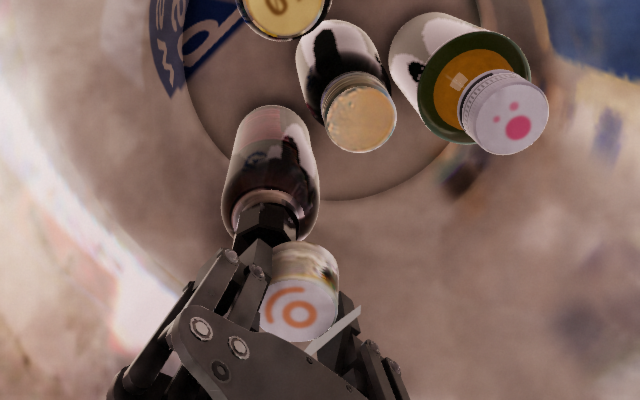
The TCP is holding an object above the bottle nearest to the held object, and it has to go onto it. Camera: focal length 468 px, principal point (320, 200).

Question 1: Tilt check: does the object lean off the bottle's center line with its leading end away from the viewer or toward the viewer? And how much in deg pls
away, 1°
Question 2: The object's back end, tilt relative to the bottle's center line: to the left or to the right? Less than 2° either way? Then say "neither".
left
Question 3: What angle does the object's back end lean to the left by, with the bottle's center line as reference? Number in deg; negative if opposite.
4
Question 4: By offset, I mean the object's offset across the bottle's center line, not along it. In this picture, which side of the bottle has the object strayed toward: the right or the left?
It has strayed toward the right.
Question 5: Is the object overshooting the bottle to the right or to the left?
right
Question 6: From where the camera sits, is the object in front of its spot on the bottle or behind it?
behind
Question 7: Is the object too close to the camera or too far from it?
Too far
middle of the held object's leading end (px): (298, 275)
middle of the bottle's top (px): (263, 251)
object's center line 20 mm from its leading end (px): (295, 309)
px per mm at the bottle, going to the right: 2.5
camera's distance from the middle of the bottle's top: 19.2 cm
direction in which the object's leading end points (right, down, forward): [0.00, -0.46, 0.89]
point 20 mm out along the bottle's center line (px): (260, 282)
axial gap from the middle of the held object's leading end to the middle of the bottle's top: 13 mm
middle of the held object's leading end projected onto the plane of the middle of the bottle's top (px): (297, 256)
